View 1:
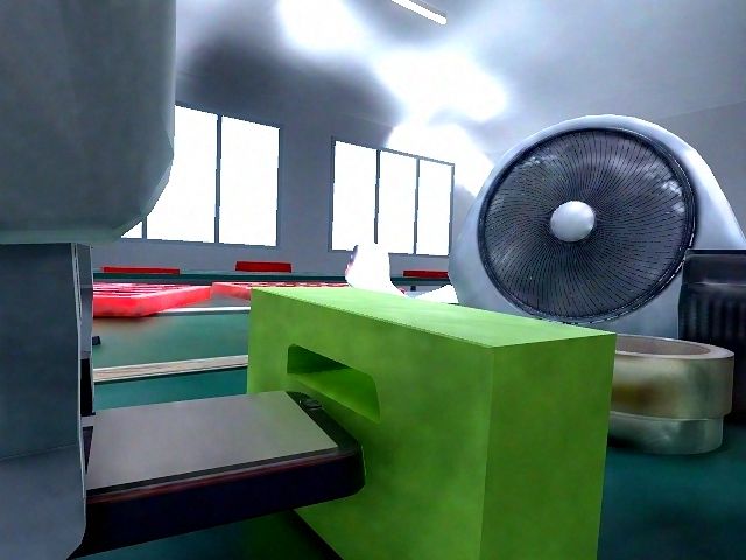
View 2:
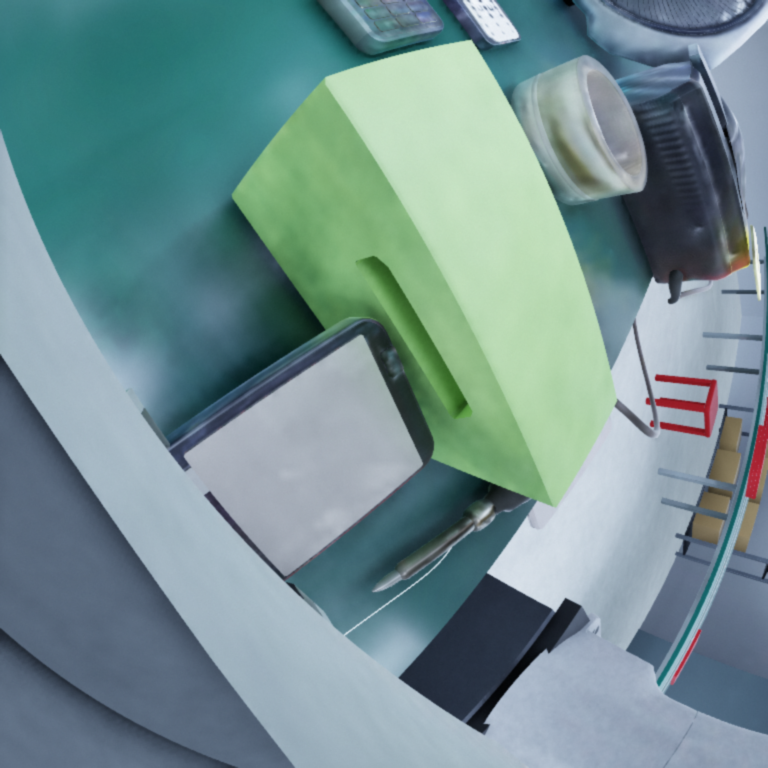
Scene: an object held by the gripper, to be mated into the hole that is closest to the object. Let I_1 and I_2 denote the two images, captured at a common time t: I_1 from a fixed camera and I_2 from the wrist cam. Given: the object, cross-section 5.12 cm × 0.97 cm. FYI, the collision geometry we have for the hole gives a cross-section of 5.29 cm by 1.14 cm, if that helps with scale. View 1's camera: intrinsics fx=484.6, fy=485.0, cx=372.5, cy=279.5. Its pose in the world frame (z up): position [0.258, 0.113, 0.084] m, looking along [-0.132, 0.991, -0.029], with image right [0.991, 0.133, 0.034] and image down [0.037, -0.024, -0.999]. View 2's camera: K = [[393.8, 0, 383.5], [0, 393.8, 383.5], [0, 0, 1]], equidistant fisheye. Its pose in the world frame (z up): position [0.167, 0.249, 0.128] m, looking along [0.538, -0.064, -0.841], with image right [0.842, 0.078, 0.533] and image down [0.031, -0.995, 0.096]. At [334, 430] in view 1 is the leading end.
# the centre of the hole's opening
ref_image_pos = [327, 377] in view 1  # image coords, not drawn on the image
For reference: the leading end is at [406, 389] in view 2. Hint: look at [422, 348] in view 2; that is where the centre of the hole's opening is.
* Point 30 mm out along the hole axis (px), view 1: [228, 390]
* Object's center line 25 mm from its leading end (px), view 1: [240, 445]
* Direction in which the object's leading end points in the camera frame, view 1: [0.89, 0.00, 0.46]
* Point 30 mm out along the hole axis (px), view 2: [337, 435]
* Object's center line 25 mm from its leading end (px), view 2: [336, 442]
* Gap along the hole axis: 4.5 mm
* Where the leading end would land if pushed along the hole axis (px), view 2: [416, 378]
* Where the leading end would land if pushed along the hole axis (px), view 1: [347, 427]

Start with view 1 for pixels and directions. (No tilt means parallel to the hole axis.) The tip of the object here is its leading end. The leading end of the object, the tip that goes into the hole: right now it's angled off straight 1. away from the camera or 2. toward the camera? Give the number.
2

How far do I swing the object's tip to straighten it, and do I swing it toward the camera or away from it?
9°, away from the camera

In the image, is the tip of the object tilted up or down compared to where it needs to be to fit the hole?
down

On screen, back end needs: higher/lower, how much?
Lower, 2°

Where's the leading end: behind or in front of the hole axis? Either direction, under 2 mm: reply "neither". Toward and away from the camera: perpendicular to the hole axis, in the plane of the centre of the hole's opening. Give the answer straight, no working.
In front

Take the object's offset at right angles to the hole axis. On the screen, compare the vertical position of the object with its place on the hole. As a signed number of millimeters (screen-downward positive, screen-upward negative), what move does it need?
-14.7 mm

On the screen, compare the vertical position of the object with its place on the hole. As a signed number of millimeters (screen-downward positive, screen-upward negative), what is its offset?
+14.7 mm

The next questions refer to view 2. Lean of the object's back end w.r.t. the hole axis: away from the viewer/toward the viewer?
Toward

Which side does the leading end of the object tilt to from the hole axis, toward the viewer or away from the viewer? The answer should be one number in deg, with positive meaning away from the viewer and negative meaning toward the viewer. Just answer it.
4
